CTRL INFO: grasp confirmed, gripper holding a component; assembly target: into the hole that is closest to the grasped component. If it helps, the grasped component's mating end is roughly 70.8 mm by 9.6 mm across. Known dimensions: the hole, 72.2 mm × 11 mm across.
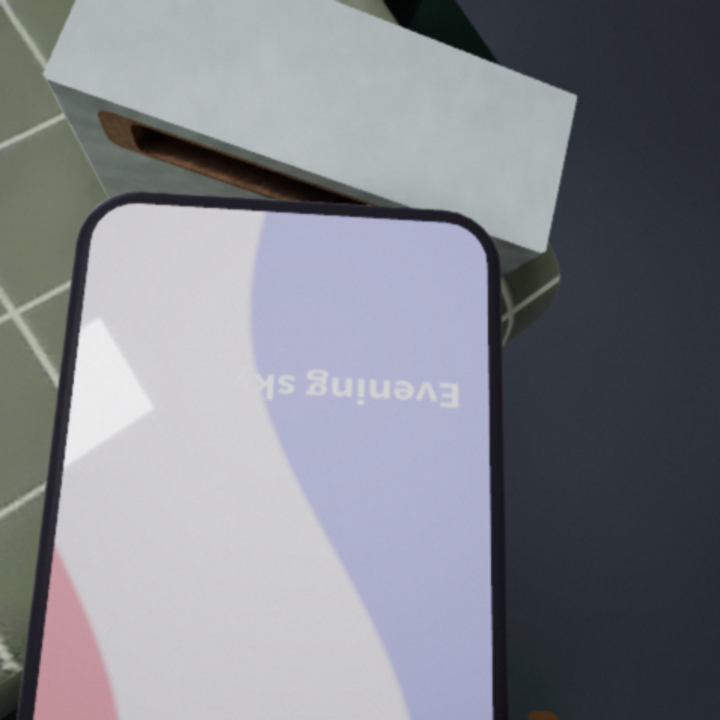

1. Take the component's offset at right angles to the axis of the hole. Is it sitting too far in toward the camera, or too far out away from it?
Too far in toward the camera
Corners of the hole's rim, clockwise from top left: (127, 120), (442, 230), (424, 249), (137, 150)
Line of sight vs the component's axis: 64 degrees
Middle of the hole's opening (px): (287, 190)
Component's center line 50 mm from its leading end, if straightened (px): (205, 491)
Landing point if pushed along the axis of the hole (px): (318, 130)
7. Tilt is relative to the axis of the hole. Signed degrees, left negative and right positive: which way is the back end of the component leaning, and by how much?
+14°
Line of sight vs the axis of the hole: 62 degrees
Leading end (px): (294, 208)
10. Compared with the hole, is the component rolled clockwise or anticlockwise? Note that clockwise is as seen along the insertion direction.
Anticlockwise
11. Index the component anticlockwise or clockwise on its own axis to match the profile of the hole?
Clockwise
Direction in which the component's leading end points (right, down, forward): [0.04, -0.99, 0.15]
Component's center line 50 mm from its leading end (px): (279, 502)
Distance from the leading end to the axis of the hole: 24 mm
